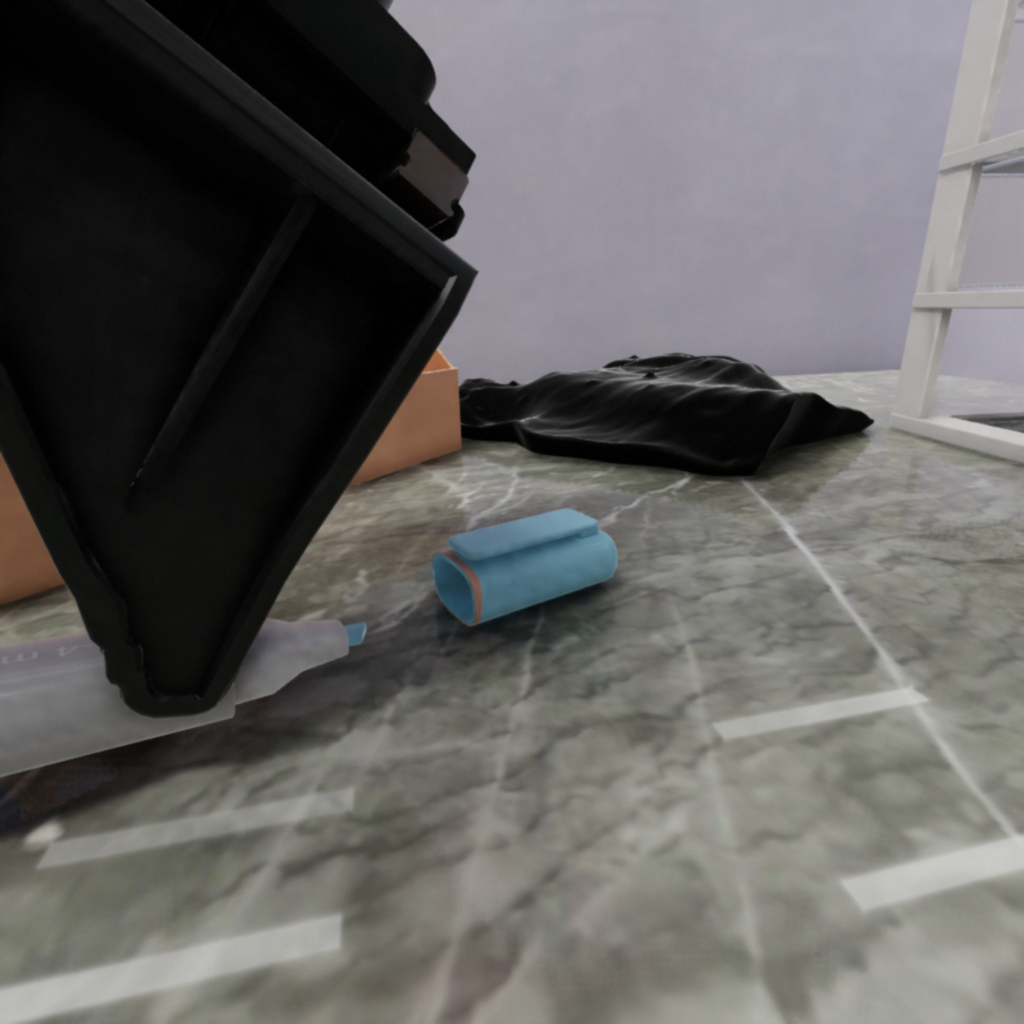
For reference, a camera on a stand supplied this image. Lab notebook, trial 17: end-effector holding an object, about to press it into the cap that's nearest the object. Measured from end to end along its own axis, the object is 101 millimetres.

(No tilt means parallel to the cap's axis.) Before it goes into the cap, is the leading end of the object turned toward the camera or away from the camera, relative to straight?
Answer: away

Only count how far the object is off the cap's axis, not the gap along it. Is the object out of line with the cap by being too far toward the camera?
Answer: Yes

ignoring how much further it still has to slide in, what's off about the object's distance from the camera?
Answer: it's too close

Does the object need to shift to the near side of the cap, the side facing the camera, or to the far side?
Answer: far

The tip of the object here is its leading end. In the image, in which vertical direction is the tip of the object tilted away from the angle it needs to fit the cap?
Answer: Down

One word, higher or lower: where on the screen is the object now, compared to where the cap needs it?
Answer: lower

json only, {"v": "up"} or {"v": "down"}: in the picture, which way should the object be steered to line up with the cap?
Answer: {"v": "up"}
